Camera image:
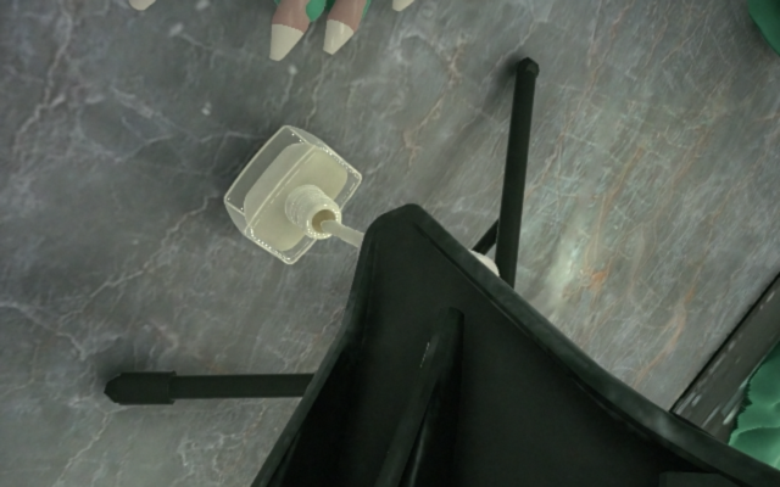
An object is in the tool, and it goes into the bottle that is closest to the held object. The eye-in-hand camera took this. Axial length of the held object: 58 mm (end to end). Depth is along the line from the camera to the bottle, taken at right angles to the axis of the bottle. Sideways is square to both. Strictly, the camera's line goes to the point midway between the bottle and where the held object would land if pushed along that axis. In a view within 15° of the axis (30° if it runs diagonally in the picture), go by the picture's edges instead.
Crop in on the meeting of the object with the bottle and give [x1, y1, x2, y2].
[280, 170, 410, 300]
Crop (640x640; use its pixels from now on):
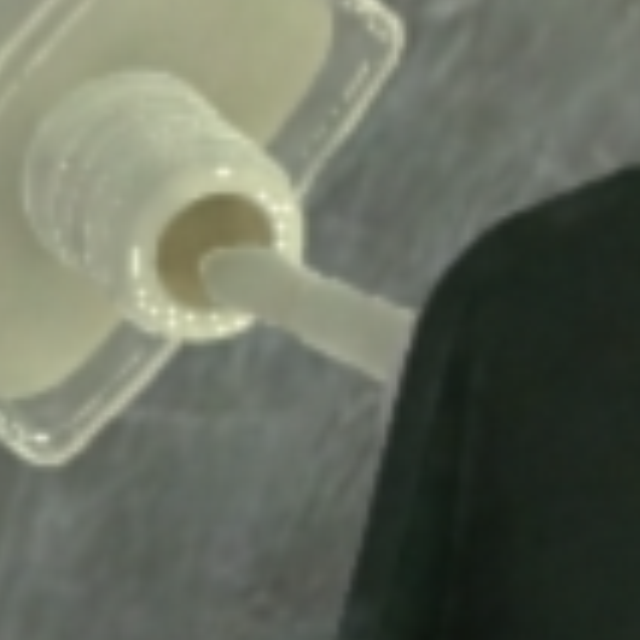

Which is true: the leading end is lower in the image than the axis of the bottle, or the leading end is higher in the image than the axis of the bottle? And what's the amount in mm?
0.4 mm lower
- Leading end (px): (217, 263)
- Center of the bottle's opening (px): (215, 252)
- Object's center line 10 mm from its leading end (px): (317, 309)
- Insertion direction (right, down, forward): [-0.48, -0.35, 0.80]
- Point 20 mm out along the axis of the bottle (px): (372, 381)
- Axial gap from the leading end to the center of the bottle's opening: 1.2 mm
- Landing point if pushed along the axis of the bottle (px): (209, 256)
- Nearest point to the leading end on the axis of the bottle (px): (224, 260)
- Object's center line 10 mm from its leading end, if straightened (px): (293, 325)
